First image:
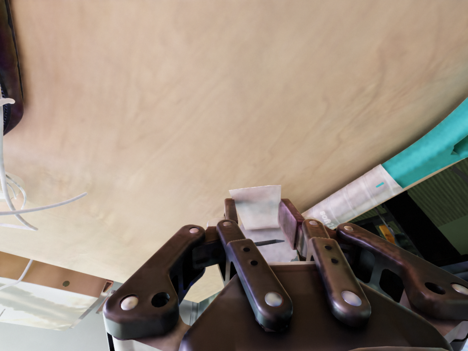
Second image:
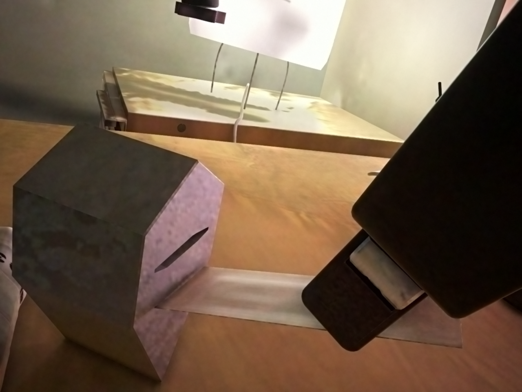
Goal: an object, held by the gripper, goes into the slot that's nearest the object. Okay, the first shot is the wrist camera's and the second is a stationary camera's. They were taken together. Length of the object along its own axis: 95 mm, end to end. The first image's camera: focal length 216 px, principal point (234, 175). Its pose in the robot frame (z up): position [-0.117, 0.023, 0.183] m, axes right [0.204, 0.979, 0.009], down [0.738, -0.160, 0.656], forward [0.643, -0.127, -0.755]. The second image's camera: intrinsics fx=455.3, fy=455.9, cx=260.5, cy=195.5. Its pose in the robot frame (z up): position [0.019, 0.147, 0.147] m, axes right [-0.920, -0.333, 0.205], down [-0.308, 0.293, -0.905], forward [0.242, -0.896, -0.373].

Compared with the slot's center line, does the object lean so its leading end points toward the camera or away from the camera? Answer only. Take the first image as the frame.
away

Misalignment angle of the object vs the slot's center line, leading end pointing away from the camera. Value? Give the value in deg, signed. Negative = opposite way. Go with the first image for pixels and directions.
+18

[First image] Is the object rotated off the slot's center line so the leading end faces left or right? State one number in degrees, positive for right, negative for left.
0

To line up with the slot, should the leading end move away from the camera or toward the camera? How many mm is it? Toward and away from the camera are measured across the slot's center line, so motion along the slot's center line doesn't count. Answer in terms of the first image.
16.4 mm toward
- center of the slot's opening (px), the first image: (264, 243)
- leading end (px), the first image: (262, 228)
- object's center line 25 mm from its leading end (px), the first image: (260, 221)
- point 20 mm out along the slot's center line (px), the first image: (262, 231)
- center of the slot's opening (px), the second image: (184, 247)
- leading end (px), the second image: (181, 286)
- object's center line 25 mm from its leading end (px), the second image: (242, 292)
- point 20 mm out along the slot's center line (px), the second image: (234, 266)
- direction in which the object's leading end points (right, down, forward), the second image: [-0.93, -0.02, 0.37]
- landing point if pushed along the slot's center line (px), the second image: (178, 284)
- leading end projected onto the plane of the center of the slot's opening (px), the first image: (262, 229)

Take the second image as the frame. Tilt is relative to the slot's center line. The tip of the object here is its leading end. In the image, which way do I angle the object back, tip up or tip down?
Tip up
